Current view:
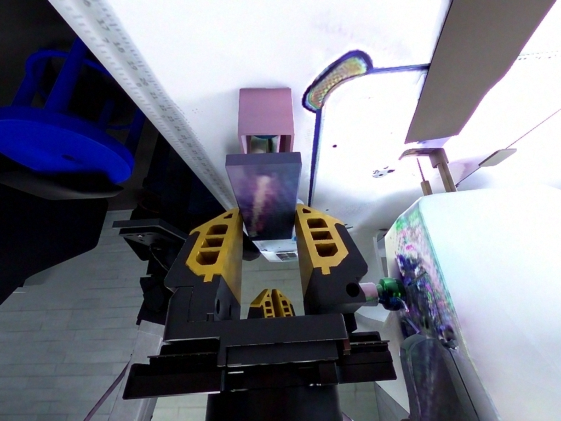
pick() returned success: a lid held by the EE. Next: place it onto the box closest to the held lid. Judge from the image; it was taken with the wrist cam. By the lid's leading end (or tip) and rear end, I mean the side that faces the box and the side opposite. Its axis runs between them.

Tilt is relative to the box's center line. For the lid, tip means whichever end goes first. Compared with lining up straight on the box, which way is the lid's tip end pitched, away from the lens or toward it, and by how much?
Away from the lens, 7°

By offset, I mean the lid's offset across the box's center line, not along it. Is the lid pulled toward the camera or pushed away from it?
pulled
